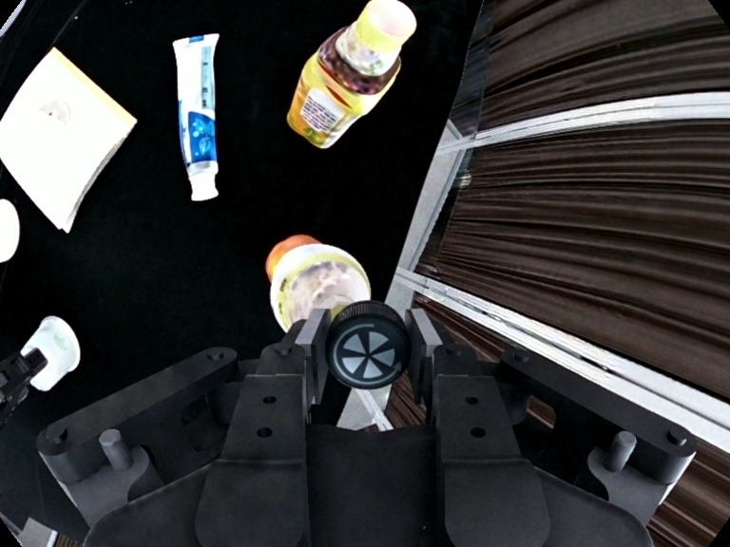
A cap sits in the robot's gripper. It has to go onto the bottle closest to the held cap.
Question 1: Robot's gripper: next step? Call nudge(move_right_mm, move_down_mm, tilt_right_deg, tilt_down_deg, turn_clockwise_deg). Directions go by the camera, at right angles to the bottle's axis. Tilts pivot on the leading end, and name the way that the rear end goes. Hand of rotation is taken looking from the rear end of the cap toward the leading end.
nudge(-2.6, 5.2, 19, -1, 0)
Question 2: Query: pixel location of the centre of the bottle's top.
(343, 325)
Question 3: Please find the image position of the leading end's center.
(367, 337)
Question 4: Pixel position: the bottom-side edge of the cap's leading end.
(367, 370)
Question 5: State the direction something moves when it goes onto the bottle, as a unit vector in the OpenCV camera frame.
[-0.33, -0.18, 0.93]
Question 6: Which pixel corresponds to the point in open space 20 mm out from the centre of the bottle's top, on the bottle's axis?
(355, 341)
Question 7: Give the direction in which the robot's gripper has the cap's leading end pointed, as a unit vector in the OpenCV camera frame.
[0.00, -0.21, 0.98]
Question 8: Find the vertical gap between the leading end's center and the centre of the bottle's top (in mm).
29 mm
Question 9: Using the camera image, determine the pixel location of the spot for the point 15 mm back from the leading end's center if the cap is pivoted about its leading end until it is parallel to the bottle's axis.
(381, 352)
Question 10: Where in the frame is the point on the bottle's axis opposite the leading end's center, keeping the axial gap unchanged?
(361, 349)
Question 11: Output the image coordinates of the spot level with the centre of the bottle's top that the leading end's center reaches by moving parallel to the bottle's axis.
(347, 315)
